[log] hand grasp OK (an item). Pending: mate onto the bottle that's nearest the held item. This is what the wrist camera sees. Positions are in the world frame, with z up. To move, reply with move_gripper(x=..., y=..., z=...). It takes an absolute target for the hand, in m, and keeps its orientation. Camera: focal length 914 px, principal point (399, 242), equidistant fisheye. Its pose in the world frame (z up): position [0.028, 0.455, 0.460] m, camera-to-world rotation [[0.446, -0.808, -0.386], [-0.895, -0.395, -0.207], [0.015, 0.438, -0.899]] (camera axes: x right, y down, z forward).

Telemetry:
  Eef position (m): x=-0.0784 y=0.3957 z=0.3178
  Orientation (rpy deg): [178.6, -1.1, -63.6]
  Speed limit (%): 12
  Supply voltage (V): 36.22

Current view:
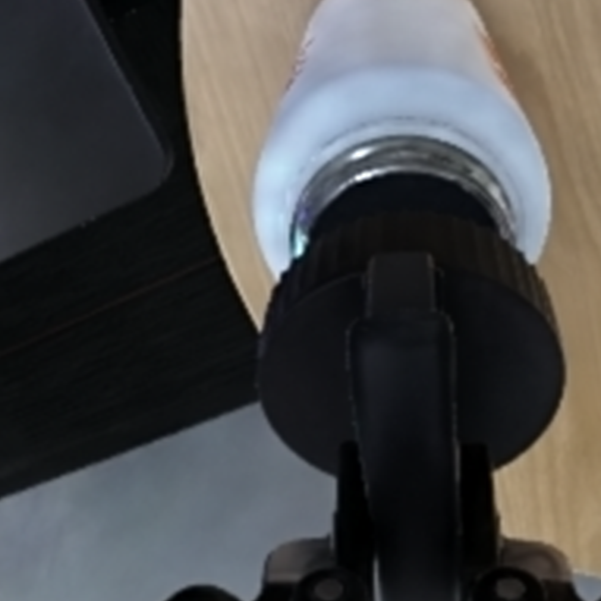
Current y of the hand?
0.3957

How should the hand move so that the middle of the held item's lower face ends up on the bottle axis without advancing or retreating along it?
move_gripper(x=-0.0780, y=0.3965, z=0.3178)
